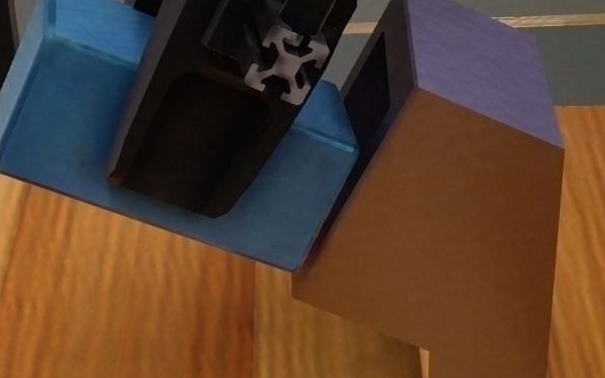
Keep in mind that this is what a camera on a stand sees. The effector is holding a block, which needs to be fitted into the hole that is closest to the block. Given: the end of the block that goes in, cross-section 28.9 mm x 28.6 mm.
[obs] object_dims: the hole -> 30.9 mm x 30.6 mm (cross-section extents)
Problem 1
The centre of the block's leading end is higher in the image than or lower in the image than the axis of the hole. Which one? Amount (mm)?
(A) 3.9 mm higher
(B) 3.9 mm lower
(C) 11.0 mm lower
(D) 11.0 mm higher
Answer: C
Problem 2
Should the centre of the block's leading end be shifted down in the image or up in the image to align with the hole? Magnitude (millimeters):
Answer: Up, 11.0 mm
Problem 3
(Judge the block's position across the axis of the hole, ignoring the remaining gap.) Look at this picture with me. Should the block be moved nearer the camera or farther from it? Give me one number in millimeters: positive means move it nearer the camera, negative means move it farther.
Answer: -3.3 mm
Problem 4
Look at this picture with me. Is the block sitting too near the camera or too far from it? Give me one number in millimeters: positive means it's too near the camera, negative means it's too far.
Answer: +3.3 mm
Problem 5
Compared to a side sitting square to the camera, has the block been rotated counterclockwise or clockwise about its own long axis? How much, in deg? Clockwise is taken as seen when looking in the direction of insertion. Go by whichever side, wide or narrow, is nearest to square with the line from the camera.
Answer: Clockwise, 23 degrees
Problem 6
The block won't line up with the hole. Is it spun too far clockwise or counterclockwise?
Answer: It's spun 7° too far counterclockwise.
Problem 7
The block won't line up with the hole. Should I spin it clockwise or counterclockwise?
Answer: Spin it 7° clockwise.
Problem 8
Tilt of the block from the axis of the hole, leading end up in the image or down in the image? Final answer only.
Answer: Up
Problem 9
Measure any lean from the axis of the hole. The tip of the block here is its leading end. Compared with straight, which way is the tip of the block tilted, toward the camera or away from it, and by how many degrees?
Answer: Away from the camera, 5°
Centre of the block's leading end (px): (319, 179)
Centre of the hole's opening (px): (350, 129)
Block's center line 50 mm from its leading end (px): (75, 90)
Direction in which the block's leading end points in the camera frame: [0.91, 0.32, 0.27]
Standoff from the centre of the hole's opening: 2.7 mm
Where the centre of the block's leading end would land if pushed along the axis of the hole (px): (332, 184)
